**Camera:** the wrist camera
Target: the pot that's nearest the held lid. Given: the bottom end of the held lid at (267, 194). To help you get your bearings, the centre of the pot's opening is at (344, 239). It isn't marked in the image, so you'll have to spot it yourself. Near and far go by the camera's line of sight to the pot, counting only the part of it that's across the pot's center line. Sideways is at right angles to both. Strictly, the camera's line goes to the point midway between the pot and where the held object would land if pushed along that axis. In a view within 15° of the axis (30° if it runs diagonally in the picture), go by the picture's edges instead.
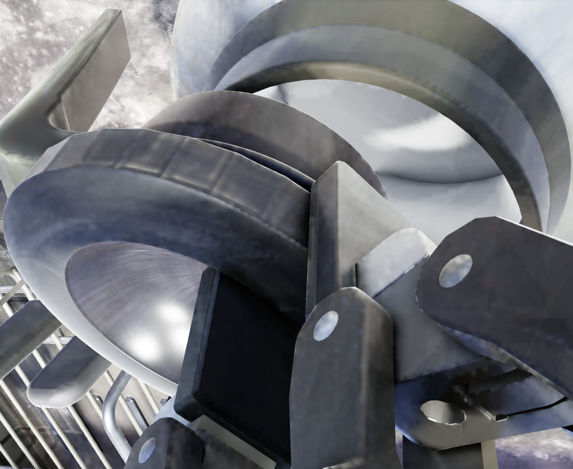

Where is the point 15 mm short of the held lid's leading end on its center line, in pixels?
(243, 240)
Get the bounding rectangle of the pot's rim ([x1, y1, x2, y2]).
[183, 80, 526, 360]
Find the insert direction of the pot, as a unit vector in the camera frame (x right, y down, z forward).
[0.28, -0.60, 0.75]
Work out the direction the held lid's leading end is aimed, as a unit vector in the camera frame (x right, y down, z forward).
[0.34, -0.74, 0.58]
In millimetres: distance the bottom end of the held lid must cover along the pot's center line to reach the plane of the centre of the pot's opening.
9.9 mm
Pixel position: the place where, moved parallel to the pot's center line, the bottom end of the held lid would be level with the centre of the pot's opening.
(280, 173)
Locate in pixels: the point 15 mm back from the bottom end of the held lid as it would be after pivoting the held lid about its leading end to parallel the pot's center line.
(246, 231)
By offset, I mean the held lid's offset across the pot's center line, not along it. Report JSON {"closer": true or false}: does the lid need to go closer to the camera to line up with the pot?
{"closer": false}
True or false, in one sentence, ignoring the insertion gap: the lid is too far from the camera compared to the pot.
False, it is not too far from the camera.
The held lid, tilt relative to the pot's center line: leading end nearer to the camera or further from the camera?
Nearer
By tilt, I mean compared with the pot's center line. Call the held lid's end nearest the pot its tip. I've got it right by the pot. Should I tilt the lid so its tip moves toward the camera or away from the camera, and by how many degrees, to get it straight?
Tip away from the camera, 13.1°
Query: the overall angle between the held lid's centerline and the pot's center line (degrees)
13.1
